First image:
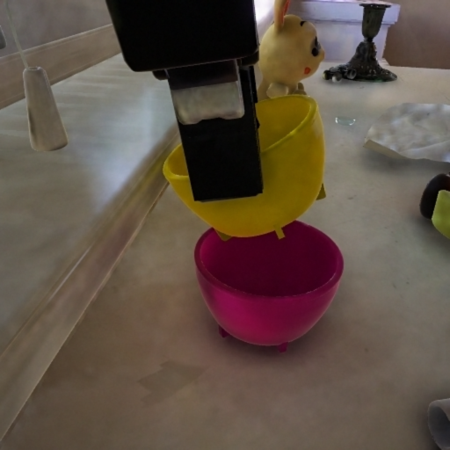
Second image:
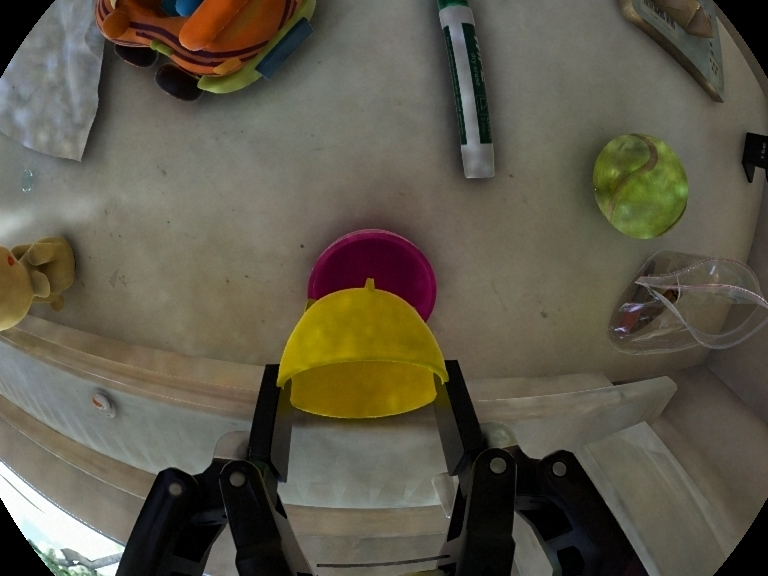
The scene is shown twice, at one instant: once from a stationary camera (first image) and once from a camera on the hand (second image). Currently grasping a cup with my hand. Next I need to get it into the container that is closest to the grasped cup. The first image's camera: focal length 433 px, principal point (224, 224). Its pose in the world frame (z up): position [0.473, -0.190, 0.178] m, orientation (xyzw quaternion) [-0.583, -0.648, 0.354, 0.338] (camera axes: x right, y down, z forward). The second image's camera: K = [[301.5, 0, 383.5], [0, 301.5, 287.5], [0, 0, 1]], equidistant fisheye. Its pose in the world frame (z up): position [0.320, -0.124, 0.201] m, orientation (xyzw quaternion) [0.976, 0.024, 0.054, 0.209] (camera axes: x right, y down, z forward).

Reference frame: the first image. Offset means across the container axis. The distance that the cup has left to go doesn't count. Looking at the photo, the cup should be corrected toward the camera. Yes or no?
Yes
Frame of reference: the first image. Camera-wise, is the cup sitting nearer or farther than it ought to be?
farther
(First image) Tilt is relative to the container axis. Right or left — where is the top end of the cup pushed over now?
It is pushed over to the left.
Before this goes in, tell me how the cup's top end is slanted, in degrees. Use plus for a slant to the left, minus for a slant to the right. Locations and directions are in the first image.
+25°
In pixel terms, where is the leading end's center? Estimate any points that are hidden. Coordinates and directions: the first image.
(270, 211)
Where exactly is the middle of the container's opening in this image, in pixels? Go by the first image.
(268, 251)
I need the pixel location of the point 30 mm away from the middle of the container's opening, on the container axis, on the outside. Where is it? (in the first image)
(274, 183)
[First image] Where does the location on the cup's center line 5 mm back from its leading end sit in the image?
(266, 200)
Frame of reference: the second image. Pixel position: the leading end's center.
(359, 314)
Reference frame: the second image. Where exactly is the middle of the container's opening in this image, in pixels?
(372, 297)
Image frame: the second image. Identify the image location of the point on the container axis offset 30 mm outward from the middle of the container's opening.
(378, 334)
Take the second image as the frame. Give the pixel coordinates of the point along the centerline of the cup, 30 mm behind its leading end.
(362, 384)
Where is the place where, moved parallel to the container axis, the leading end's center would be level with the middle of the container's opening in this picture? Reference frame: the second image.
(359, 298)
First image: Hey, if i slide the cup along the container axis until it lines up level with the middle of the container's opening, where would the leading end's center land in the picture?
(267, 242)
